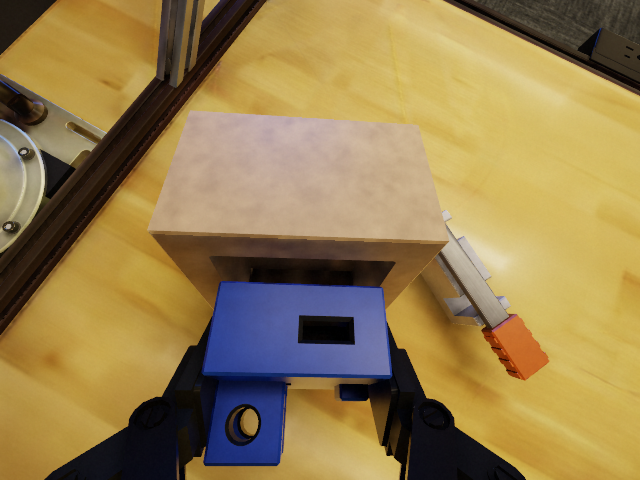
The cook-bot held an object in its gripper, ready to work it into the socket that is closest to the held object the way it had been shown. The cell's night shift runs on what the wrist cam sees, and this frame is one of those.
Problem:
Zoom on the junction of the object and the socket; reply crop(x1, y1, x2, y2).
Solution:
crop(100, 100, 480, 480)
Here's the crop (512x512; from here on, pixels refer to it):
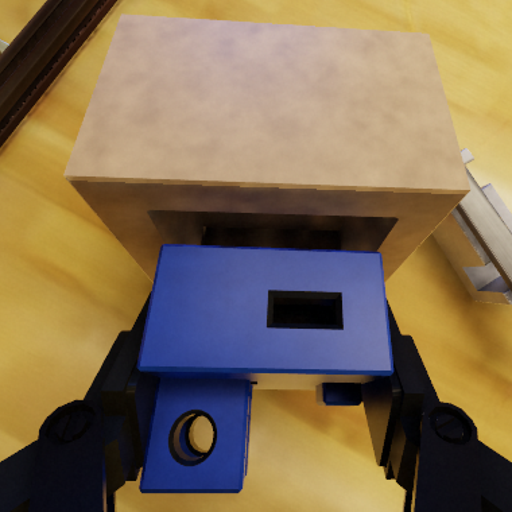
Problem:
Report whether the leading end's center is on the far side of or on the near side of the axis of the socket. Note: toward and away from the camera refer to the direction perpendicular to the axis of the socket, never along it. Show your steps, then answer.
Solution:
Leading end at [271, 285], socket at [272, 266]
Gap along the axis ≈ 4.5 mm
Pushed straight in, it lands at [271, 273]
Its miss has a component of 7.7 px to the far side
Scale that way ≈ 0.89 px/mm
Offset = 7.7 / 0.89 = 8.7 mm
Answer: Far side
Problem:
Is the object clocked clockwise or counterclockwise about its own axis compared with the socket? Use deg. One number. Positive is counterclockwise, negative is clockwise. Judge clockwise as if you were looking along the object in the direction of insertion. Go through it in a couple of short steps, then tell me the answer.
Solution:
Across its leading end, its midline runs from [185, 283] to [354, 288]
Matched to the socket, that would run from [185, 283] to [354, 288]
So it's rolled about 0°
Answer: 0
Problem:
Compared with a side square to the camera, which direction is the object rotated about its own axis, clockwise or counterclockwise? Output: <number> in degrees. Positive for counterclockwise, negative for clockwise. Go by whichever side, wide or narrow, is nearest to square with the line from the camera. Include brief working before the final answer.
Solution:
Across its leading end, its midline runs from [185, 283] to [354, 288]
Square to the camera, that would run from [185, 283] to [354, 288]
So it's rolled about 0°
Answer: 0
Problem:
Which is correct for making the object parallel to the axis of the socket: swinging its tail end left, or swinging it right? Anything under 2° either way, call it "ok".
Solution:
ok
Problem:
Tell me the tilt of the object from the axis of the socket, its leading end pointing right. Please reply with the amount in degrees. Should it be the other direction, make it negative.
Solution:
+1
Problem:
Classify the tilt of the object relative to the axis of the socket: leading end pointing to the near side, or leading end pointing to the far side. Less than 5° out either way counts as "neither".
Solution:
neither
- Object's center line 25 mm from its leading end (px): [267, 360]
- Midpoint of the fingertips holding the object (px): [269, 318]
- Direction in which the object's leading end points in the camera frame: [0.01, -0.86, 0.50]
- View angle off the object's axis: 74°
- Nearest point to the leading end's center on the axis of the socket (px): [271, 278]
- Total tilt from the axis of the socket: 1°
